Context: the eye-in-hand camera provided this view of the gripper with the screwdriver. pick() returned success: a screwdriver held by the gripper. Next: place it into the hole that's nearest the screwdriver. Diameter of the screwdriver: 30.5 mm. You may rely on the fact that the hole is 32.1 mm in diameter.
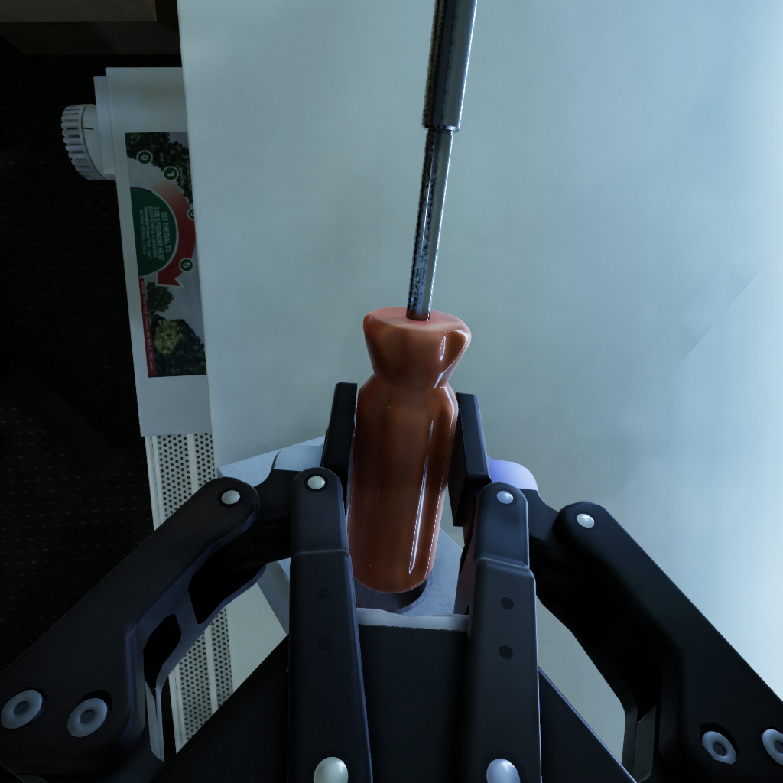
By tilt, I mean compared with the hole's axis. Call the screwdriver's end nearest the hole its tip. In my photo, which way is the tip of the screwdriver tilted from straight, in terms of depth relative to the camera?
Toward the camera

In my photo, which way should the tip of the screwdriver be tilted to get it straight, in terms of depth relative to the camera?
Away from the camera

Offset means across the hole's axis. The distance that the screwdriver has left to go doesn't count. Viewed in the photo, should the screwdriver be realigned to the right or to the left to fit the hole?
Left

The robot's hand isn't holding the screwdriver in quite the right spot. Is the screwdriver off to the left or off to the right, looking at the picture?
It's off to the right.

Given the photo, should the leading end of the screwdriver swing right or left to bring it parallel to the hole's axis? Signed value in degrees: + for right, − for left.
-1.5
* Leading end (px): x=387, y=565
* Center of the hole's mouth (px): x=381, y=570
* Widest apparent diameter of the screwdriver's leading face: 81 px
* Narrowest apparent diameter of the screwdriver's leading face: 57 px
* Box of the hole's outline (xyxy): [335, 535, 427, 611]
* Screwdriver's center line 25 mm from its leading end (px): x=394, y=505
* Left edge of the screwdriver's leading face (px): x=347, y=559
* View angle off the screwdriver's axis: 48.0°
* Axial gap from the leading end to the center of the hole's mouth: 3 mm
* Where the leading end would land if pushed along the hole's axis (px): x=386, y=571
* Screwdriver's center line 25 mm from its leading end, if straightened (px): x=396, y=511
